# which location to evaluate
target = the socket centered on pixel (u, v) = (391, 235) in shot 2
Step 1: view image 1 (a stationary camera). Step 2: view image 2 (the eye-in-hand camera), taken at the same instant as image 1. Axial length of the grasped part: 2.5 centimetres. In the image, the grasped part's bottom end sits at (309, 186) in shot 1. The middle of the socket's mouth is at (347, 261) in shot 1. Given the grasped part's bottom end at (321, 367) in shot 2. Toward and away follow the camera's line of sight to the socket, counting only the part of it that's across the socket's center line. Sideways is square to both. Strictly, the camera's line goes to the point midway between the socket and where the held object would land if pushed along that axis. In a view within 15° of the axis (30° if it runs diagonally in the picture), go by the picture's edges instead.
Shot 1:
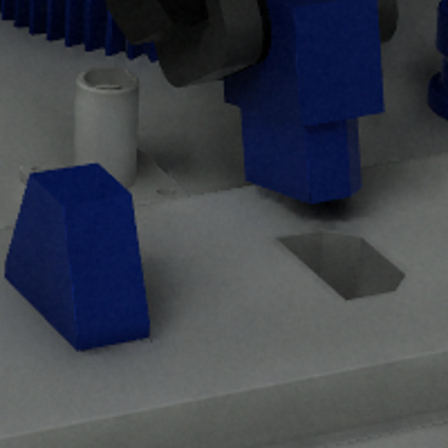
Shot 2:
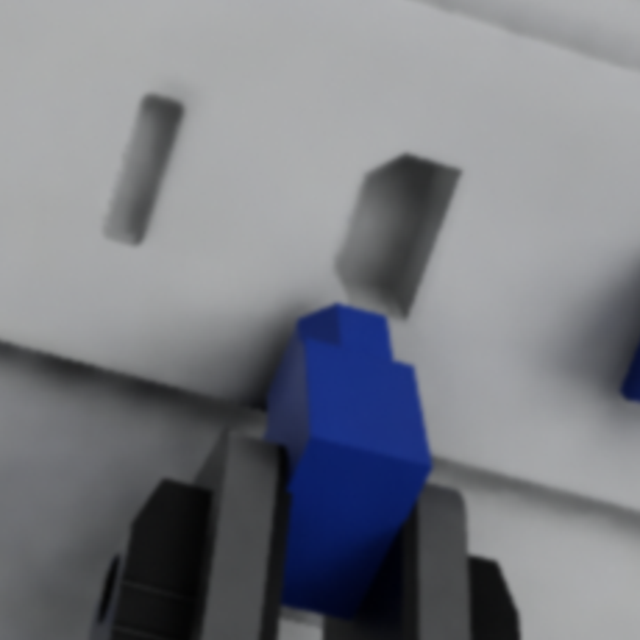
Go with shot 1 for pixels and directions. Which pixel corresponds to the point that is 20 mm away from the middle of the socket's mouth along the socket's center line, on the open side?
(356, 113)

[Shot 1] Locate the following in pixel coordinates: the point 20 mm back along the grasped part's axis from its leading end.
(298, 32)

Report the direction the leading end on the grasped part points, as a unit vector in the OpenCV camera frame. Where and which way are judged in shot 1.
[0.06, 0.98, 0.20]

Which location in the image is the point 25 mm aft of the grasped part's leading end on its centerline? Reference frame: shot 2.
(334, 530)

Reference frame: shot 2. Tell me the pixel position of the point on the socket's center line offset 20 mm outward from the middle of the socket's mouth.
(426, 300)

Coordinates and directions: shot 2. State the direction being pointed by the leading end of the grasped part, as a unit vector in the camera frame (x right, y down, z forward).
[-0.01, -0.45, 0.89]

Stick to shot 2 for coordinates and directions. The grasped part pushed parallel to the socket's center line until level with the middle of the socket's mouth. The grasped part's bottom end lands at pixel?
(318, 358)

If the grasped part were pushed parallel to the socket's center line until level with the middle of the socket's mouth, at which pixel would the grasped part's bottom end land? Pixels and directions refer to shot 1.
(308, 204)

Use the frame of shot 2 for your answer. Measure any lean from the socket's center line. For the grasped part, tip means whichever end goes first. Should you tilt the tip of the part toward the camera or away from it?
away

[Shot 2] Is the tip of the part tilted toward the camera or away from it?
toward

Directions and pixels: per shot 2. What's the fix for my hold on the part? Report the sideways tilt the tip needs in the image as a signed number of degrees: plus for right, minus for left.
-8°

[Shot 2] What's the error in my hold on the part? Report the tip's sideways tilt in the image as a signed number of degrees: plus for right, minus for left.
8°

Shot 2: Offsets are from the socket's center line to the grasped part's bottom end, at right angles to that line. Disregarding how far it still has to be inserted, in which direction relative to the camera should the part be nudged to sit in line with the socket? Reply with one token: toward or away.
toward

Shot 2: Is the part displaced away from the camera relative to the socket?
Yes
